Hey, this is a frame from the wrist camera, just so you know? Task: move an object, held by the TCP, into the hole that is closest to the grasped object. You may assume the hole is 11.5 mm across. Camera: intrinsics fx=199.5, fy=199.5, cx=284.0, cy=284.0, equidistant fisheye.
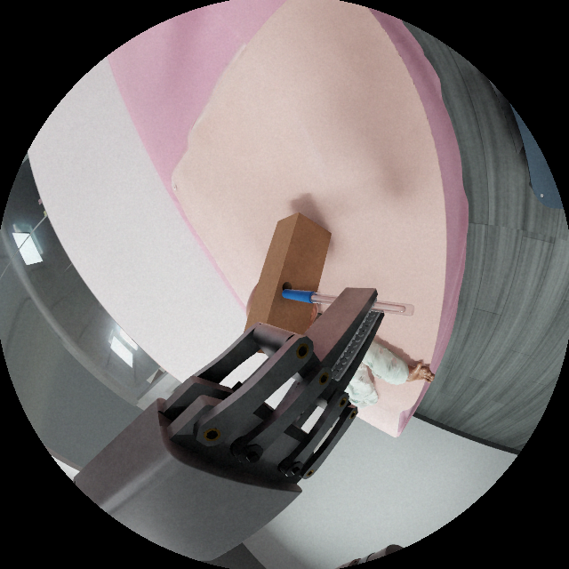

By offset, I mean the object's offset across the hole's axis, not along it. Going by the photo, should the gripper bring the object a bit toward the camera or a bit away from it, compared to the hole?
A bit away from the camera, 2.7 mm.
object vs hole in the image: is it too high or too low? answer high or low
low
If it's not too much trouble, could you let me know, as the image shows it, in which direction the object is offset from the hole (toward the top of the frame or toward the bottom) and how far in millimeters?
Toward the bottom of the frame, 6.1 mm
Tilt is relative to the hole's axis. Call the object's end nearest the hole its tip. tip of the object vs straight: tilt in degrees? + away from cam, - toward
-2°
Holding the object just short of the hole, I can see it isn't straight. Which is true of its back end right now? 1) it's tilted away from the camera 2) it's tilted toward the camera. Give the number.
1
